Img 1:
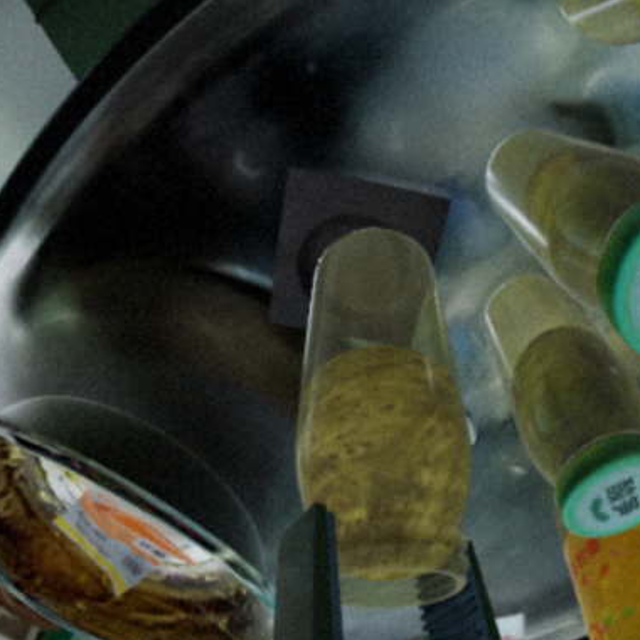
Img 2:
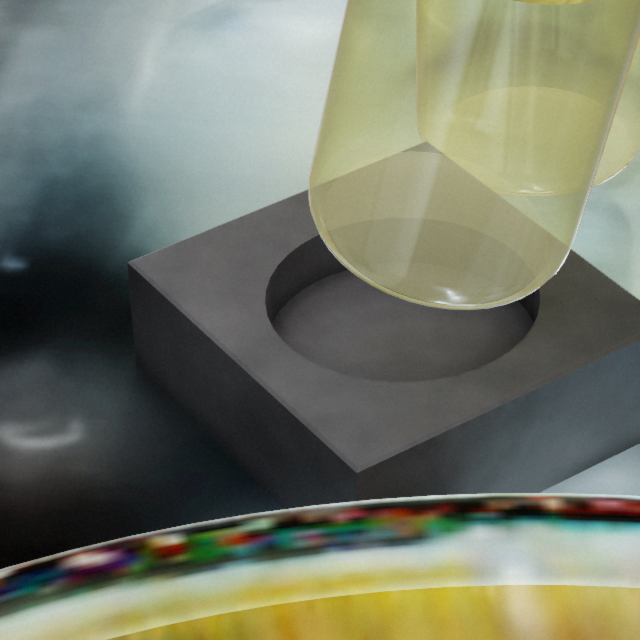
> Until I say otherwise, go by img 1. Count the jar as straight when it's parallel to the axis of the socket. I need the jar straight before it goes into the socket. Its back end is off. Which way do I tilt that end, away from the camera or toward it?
Toward the camera.

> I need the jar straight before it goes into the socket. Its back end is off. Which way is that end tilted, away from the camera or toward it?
Away from the camera.

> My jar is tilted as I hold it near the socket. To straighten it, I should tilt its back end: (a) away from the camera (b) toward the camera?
b

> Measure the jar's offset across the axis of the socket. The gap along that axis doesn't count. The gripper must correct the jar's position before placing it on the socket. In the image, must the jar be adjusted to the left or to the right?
To the left

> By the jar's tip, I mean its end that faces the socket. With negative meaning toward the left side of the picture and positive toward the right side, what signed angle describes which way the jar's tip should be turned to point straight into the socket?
+5°

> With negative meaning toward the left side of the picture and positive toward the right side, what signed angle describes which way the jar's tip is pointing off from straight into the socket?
-5°

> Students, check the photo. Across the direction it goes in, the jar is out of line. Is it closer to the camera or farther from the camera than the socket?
Closer
